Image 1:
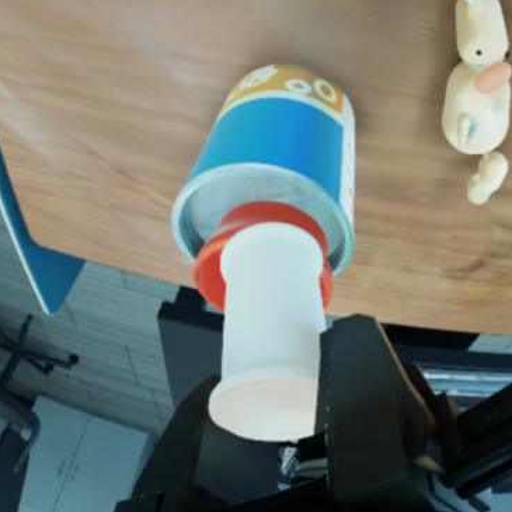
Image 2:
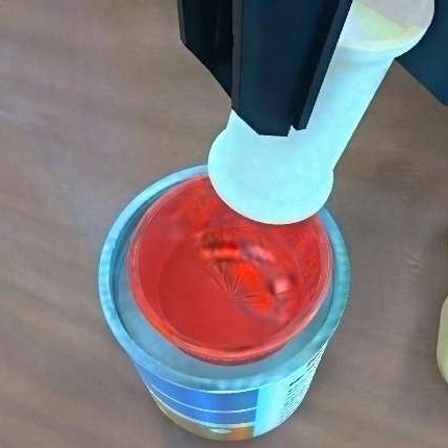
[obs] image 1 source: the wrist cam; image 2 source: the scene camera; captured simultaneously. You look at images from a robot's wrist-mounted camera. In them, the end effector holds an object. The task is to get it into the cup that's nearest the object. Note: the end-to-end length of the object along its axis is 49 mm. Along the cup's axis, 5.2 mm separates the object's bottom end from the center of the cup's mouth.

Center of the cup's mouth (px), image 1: x=261, y=289
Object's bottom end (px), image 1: x=271, y=261
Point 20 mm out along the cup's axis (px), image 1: x=249, y=340
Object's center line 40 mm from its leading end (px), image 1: x=277, y=378
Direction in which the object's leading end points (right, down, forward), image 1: [-0.02, -0.47, 0.88]
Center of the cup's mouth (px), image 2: x=227, y=257
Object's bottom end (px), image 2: x=269, y=172
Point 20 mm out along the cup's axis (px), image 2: x=226, y=213
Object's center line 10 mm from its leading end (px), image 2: x=281, y=144
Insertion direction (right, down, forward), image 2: [0.12, 0.37, 0.92]
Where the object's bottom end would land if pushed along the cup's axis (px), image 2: x=268, y=184
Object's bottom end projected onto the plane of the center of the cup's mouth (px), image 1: x=274, y=248

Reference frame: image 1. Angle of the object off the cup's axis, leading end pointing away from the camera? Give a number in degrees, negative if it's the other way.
9.4

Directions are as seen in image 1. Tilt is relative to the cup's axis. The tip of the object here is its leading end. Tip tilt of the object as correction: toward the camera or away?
As correction, the tip should be tilted 9.4° toward the camera.

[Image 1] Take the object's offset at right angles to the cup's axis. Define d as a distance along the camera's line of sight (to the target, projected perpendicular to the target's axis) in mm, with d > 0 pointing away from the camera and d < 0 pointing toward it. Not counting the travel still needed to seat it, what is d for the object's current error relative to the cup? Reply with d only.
-21

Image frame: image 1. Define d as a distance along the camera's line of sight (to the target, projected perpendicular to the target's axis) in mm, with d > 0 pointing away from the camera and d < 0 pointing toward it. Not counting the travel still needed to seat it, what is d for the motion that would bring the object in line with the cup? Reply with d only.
21

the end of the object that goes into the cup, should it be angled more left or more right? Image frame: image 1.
right

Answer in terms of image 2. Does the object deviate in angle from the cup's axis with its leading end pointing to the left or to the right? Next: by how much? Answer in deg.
Left, 12.4°

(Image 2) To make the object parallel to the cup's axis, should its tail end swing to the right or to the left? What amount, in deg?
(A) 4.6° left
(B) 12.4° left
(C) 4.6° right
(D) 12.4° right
B
